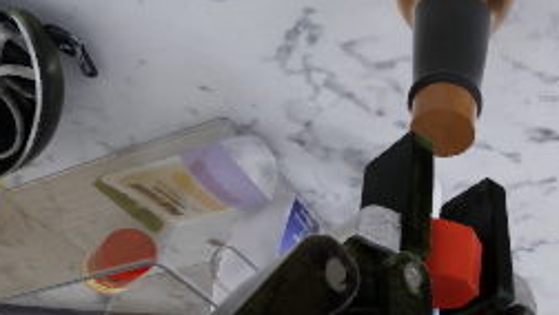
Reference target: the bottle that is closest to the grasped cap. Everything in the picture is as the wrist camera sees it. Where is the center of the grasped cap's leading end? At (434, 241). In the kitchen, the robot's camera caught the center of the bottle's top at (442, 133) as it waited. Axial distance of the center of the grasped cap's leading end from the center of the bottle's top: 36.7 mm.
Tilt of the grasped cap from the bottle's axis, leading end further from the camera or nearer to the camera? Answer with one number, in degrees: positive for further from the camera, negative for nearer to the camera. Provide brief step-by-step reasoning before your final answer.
Leading end at (434, 241)
10 mm back along its center line: (432, 277)
If it were straight, that would be at (432, 274)
The difference has a component of 3.0 px further from the camera
At about 2.21 px/mm, that's 3.0 / 2.21 = 1.4 mm
Its rear end leans asin(1.4 / 10) = 8° that way, so its leading end points nearer to the camera
So: -8
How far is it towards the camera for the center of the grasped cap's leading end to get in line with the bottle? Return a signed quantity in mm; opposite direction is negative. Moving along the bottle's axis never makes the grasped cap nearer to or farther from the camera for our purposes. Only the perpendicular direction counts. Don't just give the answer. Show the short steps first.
Leading end at (434, 241), bottle at (442, 133)
Gap along the axis ≈ 36.7 mm
Pushed straight on, it lands at (442, 144)
Its miss has a component of 10.2 px further from the camera
Scale that way ≈ 2.38 px/mm
Offset = 10.2 / 2.38 = 4.3 mm
So: 4.3
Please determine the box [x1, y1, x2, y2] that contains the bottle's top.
[409, 108, 475, 157]
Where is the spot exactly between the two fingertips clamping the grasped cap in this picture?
(435, 175)
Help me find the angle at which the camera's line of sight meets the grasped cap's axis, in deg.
62°
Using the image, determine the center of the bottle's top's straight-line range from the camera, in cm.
17.1 cm
